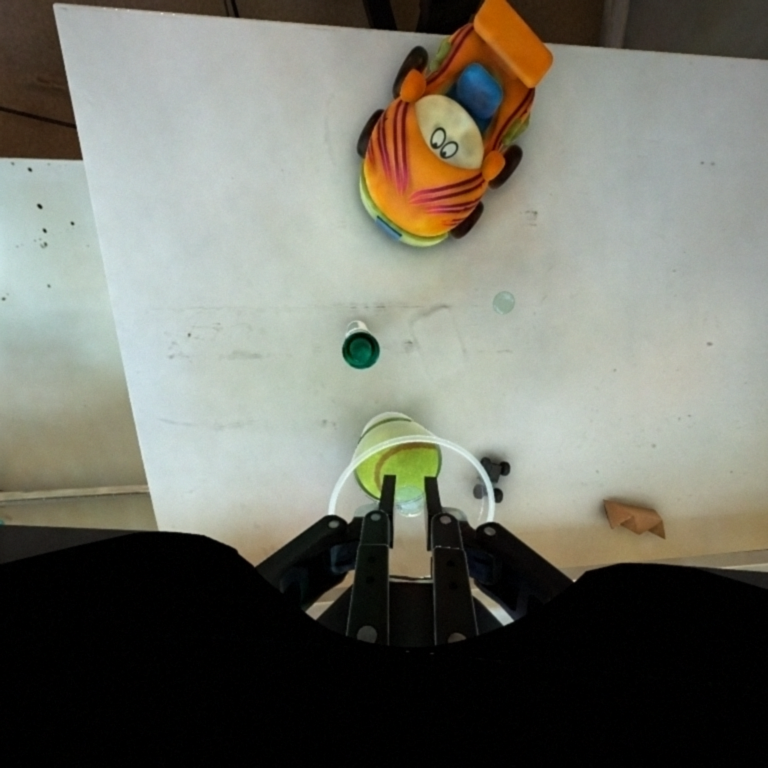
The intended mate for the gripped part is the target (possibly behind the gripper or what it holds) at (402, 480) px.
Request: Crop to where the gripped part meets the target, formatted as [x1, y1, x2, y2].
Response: [360, 460, 460, 560]
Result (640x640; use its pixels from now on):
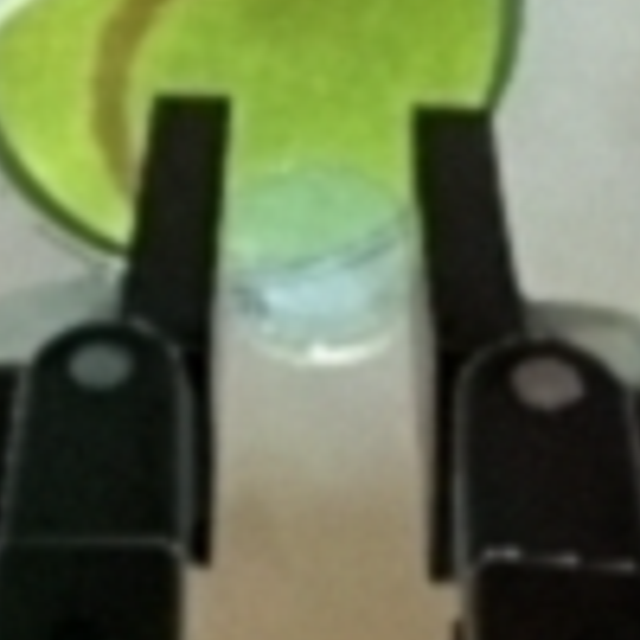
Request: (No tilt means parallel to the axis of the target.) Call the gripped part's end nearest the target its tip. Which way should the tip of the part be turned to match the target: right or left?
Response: Left
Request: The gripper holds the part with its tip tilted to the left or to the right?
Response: The tip is tilted to the right.
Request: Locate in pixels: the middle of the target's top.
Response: [275, 128]
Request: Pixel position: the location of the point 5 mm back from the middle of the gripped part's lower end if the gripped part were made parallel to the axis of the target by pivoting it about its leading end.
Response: [325, 275]
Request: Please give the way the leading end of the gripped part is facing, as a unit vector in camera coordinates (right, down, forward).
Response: [0.08, -0.26, 0.96]
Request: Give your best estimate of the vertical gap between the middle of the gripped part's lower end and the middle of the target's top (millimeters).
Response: 26.5 mm
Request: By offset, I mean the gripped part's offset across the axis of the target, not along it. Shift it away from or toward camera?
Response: Away
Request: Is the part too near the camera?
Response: Yes
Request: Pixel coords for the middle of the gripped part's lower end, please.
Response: [315, 243]
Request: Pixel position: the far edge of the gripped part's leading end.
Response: [342, 332]
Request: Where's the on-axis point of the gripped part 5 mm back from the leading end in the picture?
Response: [315, 276]
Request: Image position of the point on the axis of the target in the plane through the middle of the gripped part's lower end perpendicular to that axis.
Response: [319, 275]
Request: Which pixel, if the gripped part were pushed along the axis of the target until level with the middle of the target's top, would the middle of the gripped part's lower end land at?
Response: [271, 99]
